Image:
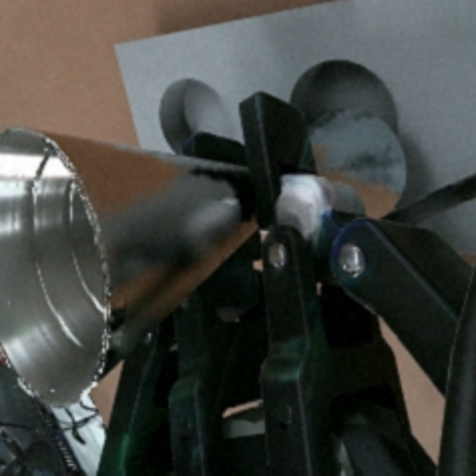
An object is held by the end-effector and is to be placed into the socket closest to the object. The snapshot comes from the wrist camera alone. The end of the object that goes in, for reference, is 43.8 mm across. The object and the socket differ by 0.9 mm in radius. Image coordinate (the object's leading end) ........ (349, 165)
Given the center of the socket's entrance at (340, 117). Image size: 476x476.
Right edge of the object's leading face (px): (405, 179)
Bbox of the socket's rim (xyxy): [289, 60, 397, 171]
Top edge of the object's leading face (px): (358, 108)
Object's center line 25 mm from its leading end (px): (314, 176)
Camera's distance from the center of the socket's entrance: 18.1 cm
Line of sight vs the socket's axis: 28°
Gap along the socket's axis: 11.0 mm
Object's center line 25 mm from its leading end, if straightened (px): (322, 193)
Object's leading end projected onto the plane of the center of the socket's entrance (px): (359, 155)
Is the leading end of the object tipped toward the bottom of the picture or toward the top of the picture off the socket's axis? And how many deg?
11° down
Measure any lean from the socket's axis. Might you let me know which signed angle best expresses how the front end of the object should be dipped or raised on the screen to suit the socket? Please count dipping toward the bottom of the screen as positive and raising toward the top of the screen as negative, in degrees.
-11°
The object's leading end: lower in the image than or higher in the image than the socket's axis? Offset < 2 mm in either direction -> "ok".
Lower
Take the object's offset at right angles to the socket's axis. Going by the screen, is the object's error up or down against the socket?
The error is down on the screen.
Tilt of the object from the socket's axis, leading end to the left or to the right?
Right
